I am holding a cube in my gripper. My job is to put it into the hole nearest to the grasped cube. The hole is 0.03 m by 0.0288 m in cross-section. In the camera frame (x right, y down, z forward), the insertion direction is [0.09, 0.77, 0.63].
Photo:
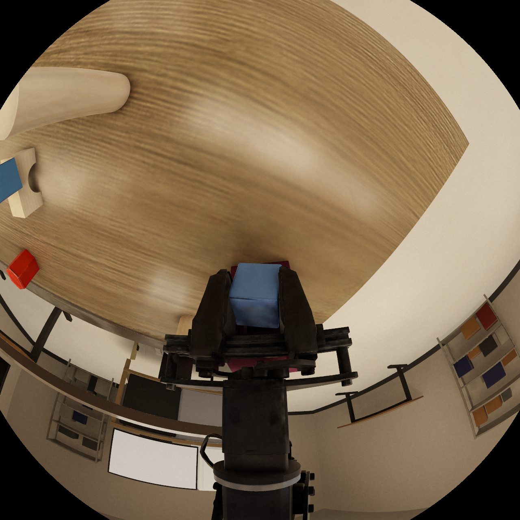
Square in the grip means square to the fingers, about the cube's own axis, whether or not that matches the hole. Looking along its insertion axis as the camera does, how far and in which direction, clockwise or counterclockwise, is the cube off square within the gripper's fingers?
It's 10° clockwise off square in the fingers.

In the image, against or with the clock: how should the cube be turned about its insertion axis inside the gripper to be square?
against the clock

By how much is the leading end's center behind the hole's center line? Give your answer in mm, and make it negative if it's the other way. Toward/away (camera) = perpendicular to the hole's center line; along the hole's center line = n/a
1.0

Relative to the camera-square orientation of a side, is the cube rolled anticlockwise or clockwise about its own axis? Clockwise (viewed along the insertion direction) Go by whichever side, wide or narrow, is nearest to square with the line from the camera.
Clockwise

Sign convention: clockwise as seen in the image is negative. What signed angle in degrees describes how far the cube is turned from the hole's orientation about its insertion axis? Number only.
-12

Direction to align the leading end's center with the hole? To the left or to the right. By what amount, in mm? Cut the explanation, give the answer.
Right, 2.4 mm
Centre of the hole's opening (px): (264, 313)
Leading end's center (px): (260, 309)
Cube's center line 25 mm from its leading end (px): (256, 284)
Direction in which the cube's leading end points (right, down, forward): [0.10, 0.76, 0.64]
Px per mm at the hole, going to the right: 1.4
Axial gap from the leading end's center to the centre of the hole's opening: 3.5 mm
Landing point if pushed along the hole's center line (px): (260, 312)
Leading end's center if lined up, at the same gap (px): (264, 310)
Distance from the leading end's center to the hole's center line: 2.6 mm
